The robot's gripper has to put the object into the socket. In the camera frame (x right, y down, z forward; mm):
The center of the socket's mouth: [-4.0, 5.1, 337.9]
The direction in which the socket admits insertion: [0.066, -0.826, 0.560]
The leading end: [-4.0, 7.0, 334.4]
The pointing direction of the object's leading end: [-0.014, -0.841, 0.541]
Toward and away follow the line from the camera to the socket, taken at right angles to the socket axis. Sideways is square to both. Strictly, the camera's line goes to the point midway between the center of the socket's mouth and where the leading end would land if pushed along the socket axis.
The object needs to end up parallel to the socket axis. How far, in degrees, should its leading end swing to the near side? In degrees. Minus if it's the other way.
-1.1
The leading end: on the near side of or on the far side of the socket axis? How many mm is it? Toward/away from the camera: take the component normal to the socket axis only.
near side, 1.8 mm
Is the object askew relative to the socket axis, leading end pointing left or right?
left
